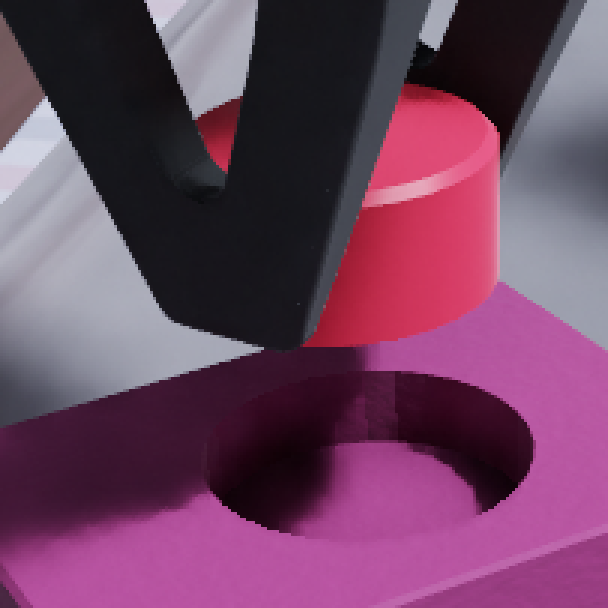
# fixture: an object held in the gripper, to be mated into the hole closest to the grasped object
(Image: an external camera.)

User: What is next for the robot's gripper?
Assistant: Move the object 1.7 mm to the right and 5.9 mm toward the viewer. Then push it straight in.
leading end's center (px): (339,274)
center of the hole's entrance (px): (366,450)
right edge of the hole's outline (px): (534,440)
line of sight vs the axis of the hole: 60°
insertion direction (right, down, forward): [0.08, 0.84, 0.54]
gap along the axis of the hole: 15.9 mm
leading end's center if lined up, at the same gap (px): (358,301)
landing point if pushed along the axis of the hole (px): (347,421)
